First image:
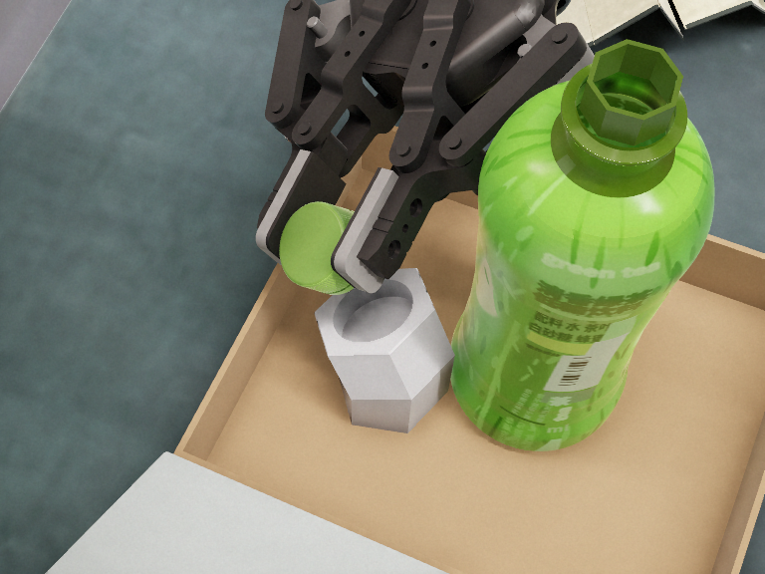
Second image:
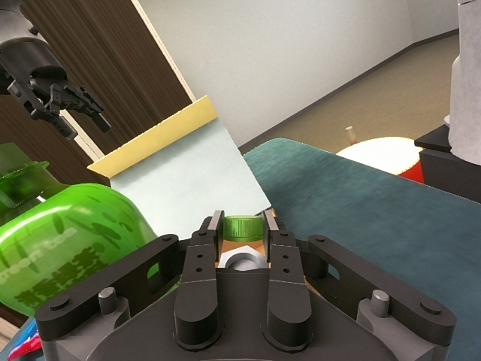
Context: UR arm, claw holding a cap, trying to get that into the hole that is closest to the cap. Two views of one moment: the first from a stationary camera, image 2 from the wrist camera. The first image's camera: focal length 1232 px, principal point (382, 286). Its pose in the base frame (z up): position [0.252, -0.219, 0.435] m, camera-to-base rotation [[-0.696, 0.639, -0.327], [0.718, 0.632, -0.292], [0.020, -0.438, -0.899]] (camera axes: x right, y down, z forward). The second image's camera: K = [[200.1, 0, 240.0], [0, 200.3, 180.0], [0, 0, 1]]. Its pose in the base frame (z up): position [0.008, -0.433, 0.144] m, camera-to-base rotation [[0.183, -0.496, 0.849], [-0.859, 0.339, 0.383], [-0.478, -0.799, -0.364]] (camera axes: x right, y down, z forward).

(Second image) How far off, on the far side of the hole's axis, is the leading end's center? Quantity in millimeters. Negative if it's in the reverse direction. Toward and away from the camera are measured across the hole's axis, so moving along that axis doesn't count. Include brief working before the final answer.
The second image: leading end at (243, 237), hole at (243, 267)
The first image: leading end at (339, 252), hole at (372, 310)
Let g be the gap along the axis, d the offset away from the second image's camera, and s the offset to the right in the second image
s ≈ 0.2 mm
In the second image it looks 20.5 mm out along the axis: 0.59 g + 0.8 d = 20.5
In the first image it looks 23.1 mm out along the axis: 0.74 g - 0.39 d + 0.54 s = 23.1
Solving: g = 32.1 mm, d = 2.0 mm
=> 2.0
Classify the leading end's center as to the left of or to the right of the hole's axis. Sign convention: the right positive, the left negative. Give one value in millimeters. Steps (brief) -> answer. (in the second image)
Leading end at (243, 237), hole at (243, 267)
Gap along the axis ≈ 32.0 mm
Pushed straight in, it lands at (243, 265)
Its miss has a component of 0.2 px to the right
Scale that way ≈ 1.21 px/mm
Offset = 0.2 / 1.21 = 0.2 mm
=> 0.2
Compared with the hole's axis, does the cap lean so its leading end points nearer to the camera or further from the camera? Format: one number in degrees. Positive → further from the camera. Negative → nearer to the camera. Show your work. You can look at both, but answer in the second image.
If it were straight, the cap would be seen about 44° from end-on
It's seen about 79° from end-on
Its tail end leans 79 - 44 = 35° further from the camera, so its leading end points nearer to the camera
=> -35
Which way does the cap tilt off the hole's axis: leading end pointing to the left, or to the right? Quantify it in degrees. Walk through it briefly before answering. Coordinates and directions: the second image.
Leading end at (243, 237)
10 mm back along its center line: (242, 224)
If it were straight, that would be at (242, 227)
The difference has a component of 0.2 px to the right
At about 1.35 px/mm, that's 0.2 / 1.35 = 0.1 mm
Its tail end leans asin(0.1 / 10) = 1° that way, so its leading end points to the left
=> 1° left
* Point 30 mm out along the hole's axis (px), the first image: (345, 252)
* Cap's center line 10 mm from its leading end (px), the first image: (321, 246)
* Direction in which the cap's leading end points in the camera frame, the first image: [0.60, 0.16, 0.79]
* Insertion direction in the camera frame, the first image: [0.32, 0.68, 0.66]
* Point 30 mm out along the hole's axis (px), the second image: (242, 241)
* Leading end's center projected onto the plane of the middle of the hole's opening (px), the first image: (369, 313)
